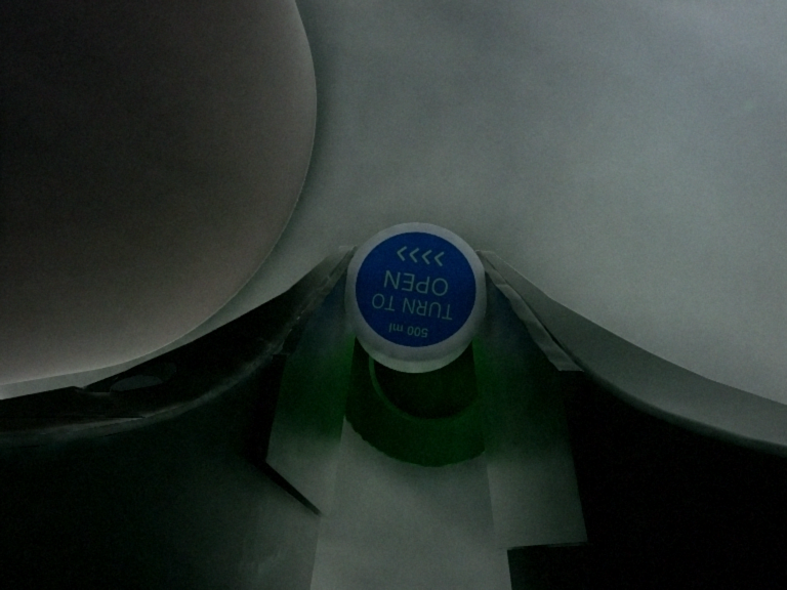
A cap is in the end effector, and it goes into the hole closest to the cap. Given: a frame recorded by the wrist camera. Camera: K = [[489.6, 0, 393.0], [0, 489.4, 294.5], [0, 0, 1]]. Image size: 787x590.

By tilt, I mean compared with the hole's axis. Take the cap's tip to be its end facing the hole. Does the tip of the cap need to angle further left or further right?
Further right

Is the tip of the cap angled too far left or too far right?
Too far left

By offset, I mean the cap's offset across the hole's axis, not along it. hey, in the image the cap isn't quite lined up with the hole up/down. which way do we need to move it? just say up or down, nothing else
down

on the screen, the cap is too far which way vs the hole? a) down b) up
b

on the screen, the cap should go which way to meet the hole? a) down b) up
a

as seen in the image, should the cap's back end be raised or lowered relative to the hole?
it should be lowered.

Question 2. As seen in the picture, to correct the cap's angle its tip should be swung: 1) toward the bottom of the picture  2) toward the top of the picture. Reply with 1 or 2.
2

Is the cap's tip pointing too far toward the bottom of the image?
Yes

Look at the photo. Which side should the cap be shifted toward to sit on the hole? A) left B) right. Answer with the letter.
B

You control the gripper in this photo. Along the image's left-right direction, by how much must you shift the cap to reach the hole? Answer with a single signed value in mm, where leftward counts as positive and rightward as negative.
-3 mm

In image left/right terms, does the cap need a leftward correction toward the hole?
No
